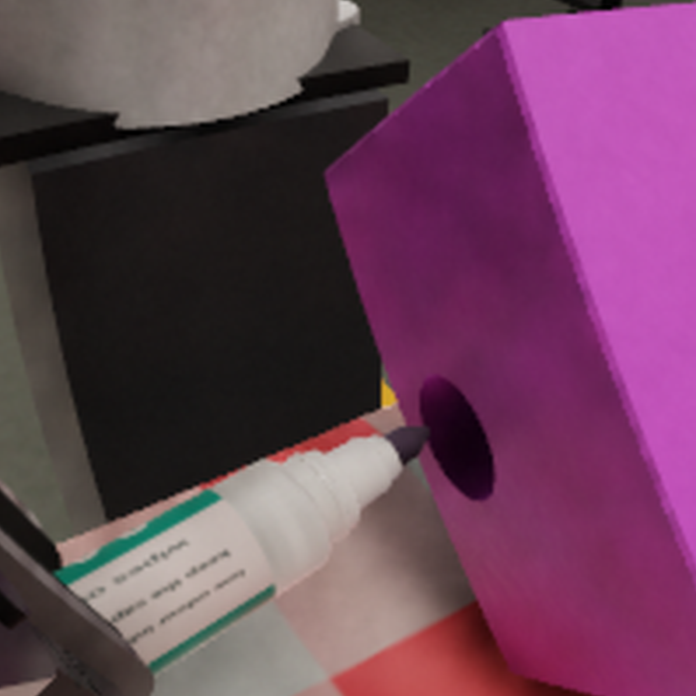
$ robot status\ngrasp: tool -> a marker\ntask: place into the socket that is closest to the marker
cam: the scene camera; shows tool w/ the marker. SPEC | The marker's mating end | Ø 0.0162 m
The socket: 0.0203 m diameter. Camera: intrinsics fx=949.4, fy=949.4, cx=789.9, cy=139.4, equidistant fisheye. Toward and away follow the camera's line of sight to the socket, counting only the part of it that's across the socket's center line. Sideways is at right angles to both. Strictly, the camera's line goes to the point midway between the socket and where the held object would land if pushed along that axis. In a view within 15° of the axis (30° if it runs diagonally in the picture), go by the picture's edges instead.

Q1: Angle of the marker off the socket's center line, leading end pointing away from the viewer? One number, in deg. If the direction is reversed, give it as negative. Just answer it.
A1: 9
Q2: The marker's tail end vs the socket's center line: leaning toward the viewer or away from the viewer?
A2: Toward
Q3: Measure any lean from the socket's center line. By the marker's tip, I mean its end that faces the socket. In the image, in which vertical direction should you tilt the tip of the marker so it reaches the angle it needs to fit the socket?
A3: Down
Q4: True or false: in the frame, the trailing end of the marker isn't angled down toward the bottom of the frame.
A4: False
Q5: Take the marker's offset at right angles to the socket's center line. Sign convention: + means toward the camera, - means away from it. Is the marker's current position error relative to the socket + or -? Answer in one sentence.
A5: The error is -.
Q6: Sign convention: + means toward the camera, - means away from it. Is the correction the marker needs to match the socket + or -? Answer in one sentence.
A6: The correction is +.
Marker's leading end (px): (427, 429)
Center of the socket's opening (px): (455, 439)
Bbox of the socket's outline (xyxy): [419, 375, 494, 501]
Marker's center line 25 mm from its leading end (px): (299, 507)
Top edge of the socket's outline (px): (428, 376)
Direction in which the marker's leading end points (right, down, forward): [0.45, -0.23, 0.86]
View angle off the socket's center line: 65°
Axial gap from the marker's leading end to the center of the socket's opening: 3 mm
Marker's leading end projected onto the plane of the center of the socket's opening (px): (442, 423)
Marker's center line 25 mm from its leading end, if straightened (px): (280, 486)
